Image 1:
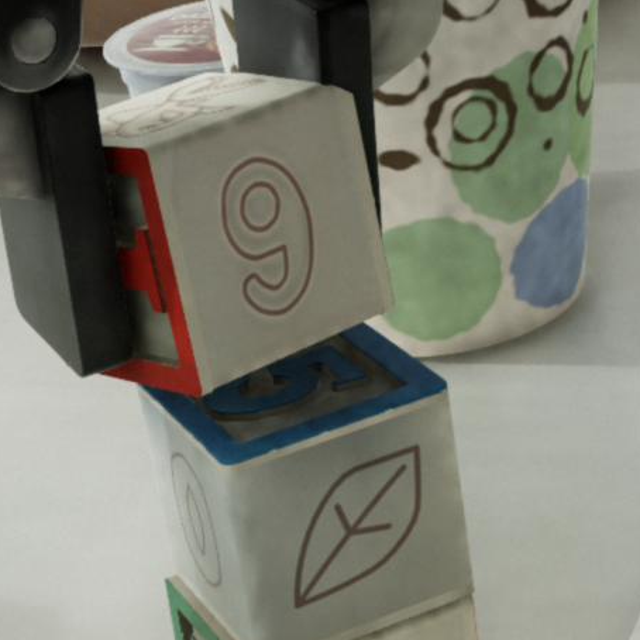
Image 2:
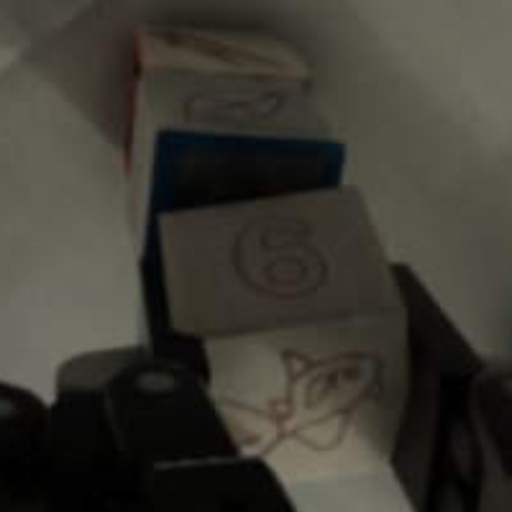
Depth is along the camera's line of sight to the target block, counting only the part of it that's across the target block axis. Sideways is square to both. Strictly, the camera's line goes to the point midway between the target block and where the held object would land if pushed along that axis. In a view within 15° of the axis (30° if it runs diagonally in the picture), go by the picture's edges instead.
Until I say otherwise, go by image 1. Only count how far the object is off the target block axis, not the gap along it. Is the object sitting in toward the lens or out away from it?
out

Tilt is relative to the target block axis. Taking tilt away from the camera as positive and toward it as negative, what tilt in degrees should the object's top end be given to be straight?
-9°

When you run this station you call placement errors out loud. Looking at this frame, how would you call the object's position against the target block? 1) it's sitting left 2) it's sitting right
1

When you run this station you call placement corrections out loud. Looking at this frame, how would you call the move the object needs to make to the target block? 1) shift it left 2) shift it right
2

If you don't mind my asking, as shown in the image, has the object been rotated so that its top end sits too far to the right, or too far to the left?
Its top end sits 3° too far to the left.
